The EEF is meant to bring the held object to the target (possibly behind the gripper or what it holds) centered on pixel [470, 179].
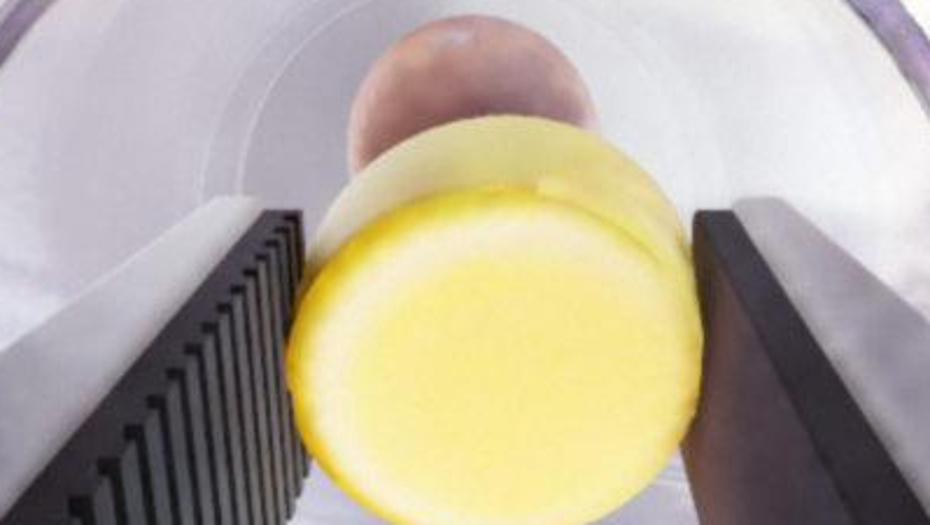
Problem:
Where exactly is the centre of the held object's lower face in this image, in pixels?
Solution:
(497, 297)

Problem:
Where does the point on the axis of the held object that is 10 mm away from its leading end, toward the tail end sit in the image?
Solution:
(496, 361)

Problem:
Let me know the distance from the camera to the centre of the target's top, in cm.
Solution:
12.8 cm

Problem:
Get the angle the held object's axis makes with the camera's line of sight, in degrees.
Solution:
29 deg

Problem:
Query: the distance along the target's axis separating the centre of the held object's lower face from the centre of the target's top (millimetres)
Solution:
16.7 mm

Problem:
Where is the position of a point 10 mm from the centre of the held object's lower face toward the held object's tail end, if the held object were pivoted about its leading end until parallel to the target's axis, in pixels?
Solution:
(497, 347)

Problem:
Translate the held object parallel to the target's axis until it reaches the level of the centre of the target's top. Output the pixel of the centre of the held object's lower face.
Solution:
(497, 227)

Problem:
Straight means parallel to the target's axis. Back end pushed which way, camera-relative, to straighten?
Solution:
Toward the camera.

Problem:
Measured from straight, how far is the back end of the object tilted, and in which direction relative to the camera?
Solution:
7°, away from the camera

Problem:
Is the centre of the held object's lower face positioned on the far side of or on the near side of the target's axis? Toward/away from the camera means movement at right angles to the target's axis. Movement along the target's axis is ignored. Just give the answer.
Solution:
Far side

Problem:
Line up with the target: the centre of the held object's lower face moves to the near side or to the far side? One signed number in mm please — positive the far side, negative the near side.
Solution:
-4.4

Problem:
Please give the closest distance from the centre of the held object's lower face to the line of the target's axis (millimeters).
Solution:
5.1 mm
